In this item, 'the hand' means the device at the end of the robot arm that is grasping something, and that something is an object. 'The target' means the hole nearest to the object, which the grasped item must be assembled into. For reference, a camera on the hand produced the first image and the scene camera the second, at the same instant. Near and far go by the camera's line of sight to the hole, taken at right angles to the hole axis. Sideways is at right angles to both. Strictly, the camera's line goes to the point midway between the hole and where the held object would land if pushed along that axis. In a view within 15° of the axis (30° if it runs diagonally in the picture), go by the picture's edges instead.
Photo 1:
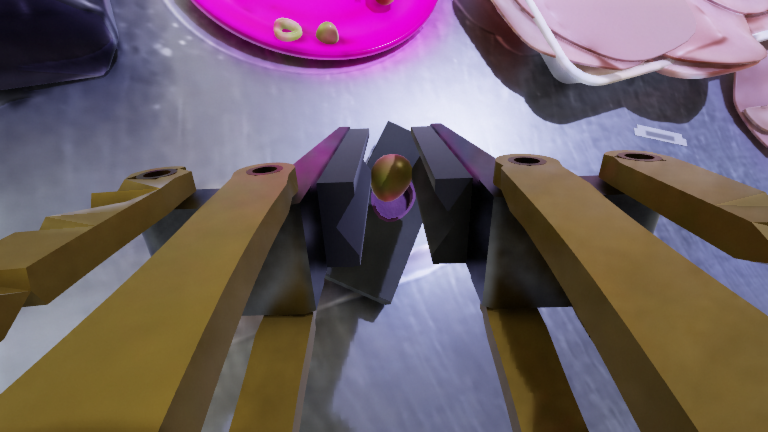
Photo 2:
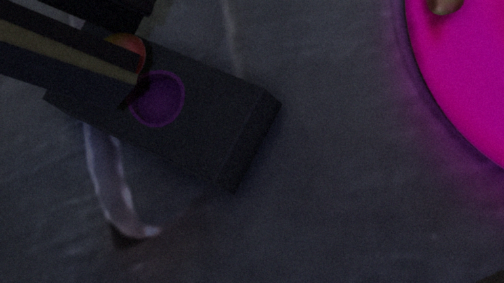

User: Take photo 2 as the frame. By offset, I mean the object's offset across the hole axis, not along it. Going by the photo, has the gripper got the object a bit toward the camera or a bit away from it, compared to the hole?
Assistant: A bit away from the camera, 3.2 mm.
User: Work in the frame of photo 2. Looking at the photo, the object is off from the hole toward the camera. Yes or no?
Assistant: No
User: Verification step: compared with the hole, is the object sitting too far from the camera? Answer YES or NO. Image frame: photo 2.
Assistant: YES
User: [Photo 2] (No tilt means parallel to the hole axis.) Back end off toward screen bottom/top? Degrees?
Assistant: Toward screen bottom, 5°
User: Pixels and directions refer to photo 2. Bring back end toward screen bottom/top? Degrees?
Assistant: Toward screen top, 5°
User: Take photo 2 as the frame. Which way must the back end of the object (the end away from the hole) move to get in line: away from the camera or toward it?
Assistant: Toward it
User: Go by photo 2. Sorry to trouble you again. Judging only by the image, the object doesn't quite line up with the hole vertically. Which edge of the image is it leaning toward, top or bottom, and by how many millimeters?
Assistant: Top, 4.7 mm
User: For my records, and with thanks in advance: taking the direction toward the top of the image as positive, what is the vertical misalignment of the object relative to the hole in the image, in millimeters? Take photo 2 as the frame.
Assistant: +4.7 mm
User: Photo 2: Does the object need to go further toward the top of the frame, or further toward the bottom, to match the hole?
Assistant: Further toward the bottom
